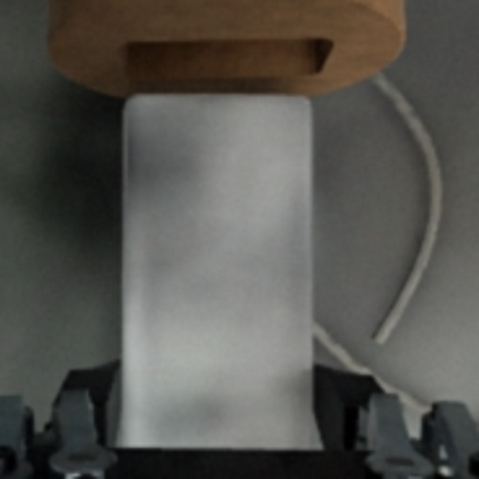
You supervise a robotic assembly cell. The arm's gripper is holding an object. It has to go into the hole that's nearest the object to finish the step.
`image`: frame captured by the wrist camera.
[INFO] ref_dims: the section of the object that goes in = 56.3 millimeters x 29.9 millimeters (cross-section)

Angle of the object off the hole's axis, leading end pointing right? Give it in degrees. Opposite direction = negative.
1
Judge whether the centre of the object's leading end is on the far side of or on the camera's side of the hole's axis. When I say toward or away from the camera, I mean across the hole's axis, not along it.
far side
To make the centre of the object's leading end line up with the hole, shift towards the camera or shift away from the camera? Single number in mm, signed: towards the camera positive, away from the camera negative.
18.1
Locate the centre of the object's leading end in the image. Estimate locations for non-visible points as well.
[217, 103]
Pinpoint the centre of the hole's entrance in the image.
[224, 60]
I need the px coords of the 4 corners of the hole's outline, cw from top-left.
[115, 42], [338, 37], [319, 75], [127, 79]
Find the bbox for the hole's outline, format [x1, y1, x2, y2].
[115, 37, 338, 79]
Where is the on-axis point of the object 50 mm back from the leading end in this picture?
[216, 265]
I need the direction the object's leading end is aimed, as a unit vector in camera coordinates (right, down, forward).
[0.01, -1.00, 0.03]
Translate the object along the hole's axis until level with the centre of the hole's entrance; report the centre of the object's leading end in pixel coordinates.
[216, 79]
